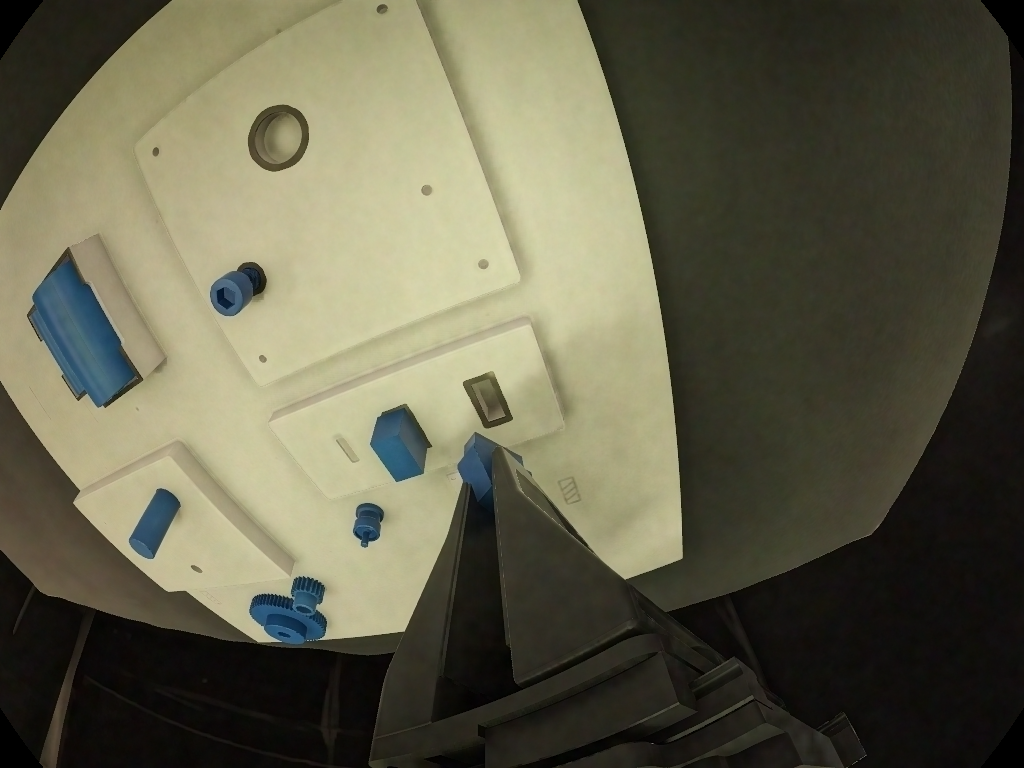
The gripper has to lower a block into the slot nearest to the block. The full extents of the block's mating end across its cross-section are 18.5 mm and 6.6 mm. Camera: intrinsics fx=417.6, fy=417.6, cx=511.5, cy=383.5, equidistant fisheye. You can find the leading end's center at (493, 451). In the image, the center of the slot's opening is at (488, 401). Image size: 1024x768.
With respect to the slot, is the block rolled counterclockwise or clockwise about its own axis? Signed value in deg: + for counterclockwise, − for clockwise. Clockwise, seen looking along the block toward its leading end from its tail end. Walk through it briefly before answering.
Across its leading end, its midline runs from (469, 438) to (516, 463)
Matched to the slot, that would run from (483, 429) to (503, 472)
So it's rolled about 36° counterclockwise
Final answer: 36
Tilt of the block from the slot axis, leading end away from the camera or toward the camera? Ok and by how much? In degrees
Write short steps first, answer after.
Leading end at (493, 451)
10 mm back along its center line: (494, 469)
If it were straight, that would be at (495, 472)
The difference has a component of 3.1 px toward the camera
At about 2.31 px/mm, that's 3.1 / 2.31 = 1.3 mm
Its tail end leans asin(1.3 / 10) = 7° that way, so its leading end points away from the camera
Final answer: Away, 7°
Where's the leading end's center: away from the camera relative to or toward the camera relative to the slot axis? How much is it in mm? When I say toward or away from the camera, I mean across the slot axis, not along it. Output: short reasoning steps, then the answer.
Leading end at (493, 451), slot at (488, 401)
Gap along the axis ≈ 28.9 mm
Pushed straight in, it lands at (488, 401)
Its miss has a component of 0.5 px toward the camera
Scale that way ≈ 2.15 px/mm
Offset = 0.5 / 2.15 = 0.2 mm
Final answer: Toward, 0.2 mm
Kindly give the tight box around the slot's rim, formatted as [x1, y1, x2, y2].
[470, 378, 506, 423]
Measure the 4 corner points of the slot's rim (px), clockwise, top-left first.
(470, 385), (489, 378), (506, 417), (488, 423)
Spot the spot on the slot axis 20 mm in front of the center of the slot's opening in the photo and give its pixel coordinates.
(492, 434)
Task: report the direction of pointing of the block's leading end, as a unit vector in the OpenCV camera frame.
[-0.08, -0.42, 0.91]
